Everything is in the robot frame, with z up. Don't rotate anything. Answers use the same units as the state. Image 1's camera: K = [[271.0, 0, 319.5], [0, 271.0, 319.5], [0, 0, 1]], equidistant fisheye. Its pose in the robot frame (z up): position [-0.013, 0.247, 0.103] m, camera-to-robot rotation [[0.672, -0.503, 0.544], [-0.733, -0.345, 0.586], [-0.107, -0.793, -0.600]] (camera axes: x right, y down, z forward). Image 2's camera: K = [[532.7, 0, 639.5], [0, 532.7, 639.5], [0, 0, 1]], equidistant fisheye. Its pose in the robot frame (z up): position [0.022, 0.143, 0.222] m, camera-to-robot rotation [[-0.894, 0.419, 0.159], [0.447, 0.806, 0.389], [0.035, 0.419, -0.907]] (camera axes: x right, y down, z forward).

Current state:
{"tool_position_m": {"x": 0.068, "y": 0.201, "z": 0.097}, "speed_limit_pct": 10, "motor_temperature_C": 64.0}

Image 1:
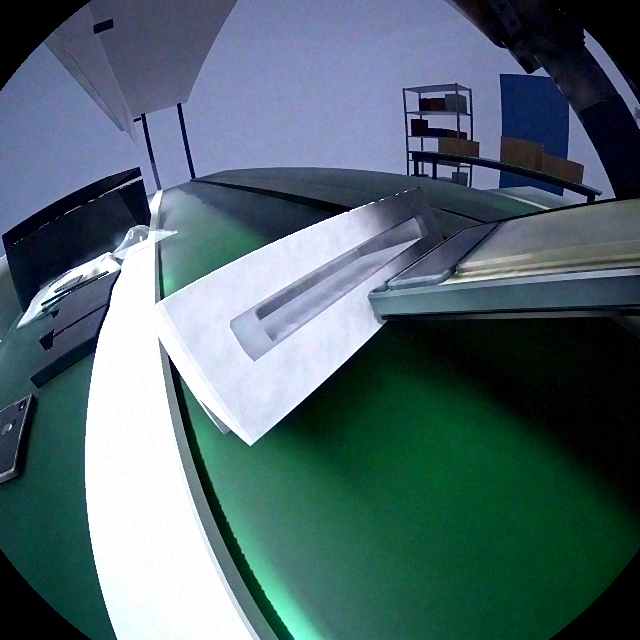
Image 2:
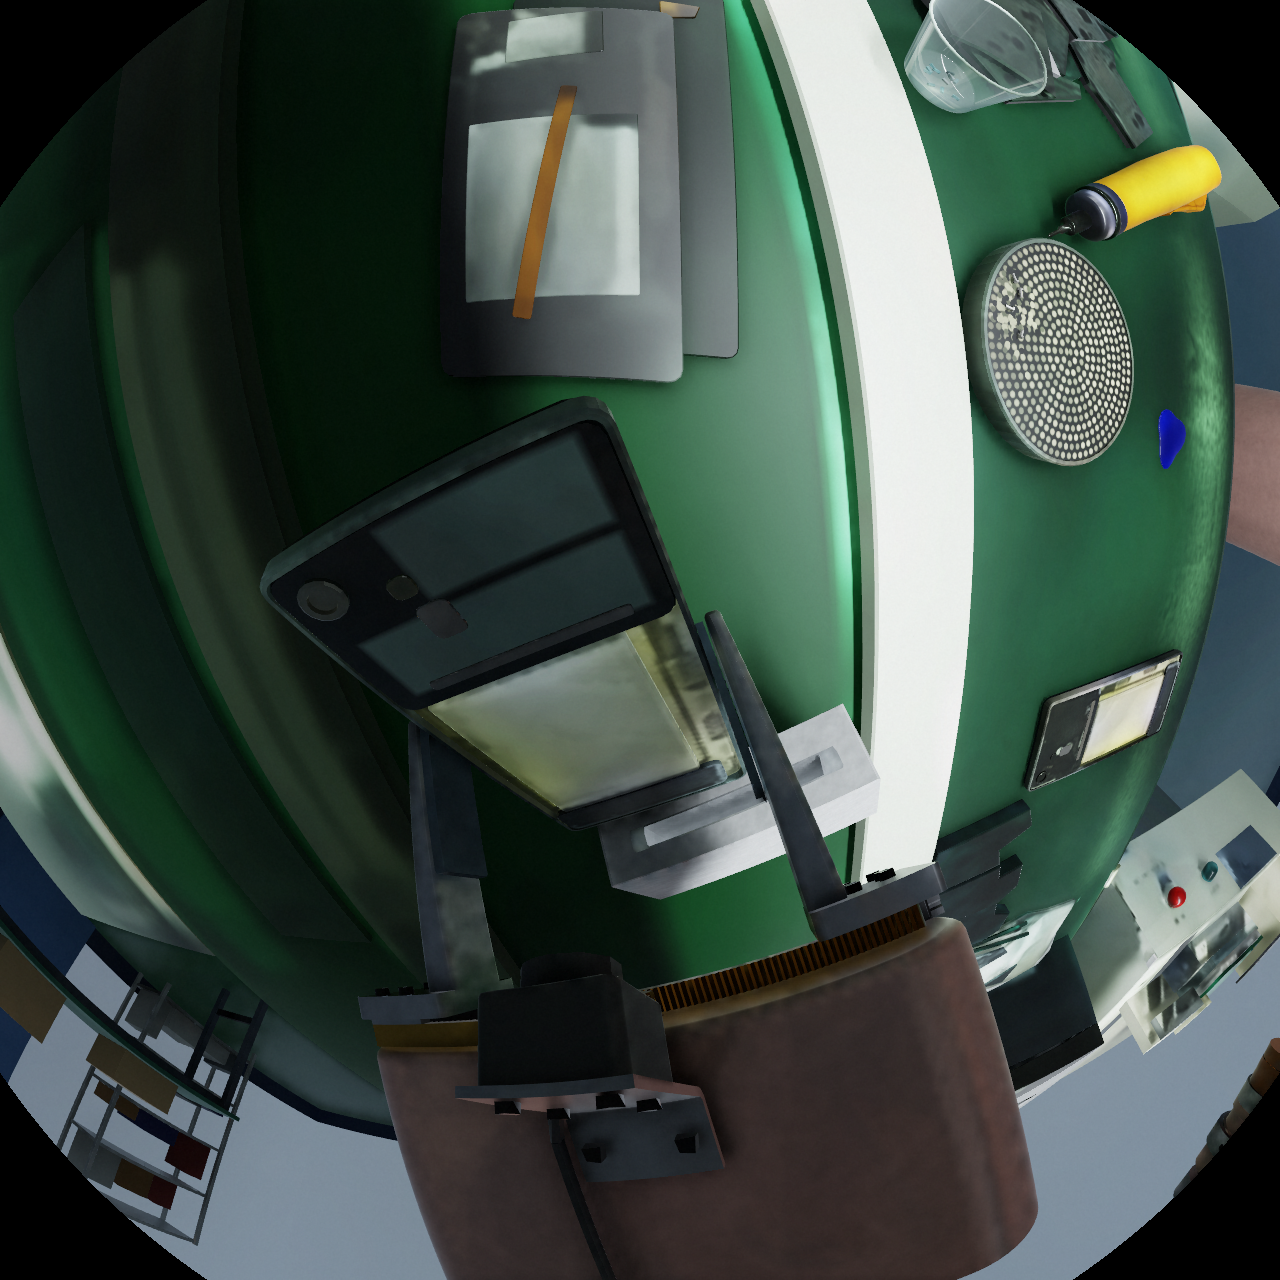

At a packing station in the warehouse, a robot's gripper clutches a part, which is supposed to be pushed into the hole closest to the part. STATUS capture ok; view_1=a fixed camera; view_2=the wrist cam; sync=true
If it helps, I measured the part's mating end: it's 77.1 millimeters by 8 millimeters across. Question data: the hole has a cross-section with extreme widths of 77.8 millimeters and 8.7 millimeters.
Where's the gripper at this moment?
{"x": 0.068, "y": 0.201, "z": 0.097}
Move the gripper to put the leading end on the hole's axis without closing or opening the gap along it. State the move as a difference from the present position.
{"x": -0.029, "y": 0.006, "z": 0.011}
